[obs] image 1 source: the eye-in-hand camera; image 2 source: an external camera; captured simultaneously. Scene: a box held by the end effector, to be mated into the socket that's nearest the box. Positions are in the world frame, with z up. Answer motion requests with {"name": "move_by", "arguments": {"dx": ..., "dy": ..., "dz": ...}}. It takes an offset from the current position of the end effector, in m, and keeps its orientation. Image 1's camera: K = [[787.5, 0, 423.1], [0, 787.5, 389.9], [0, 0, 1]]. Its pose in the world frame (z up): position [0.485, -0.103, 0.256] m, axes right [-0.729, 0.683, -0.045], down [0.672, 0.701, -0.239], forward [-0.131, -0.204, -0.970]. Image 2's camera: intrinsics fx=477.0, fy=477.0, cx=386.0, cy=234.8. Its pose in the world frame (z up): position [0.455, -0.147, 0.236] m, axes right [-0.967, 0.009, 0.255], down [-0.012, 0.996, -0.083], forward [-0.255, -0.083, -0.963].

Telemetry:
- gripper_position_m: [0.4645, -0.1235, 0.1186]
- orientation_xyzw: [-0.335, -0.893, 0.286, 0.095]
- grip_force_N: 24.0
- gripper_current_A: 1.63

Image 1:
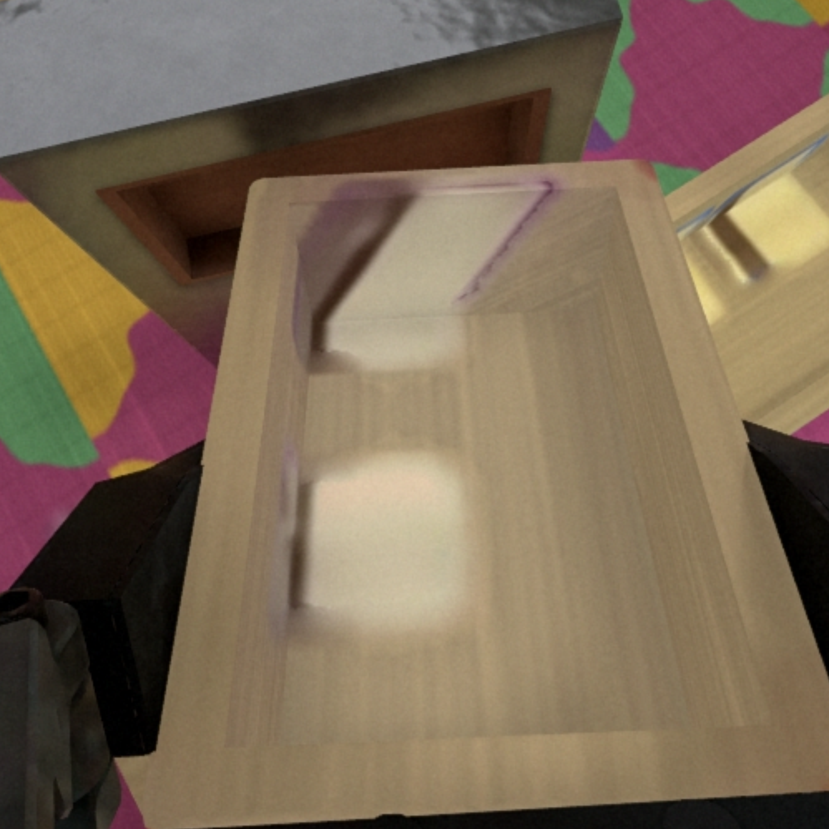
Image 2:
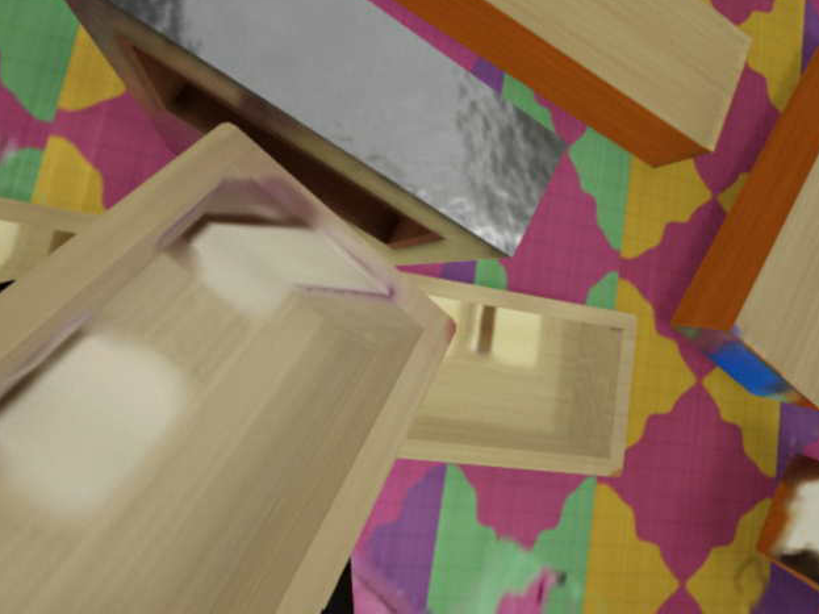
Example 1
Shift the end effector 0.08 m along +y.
{"name": "move_by", "arguments": {"dx": 0.0000, "dy": 0.0800, "dz": 0.0000}}

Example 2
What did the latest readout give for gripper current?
1.63 A
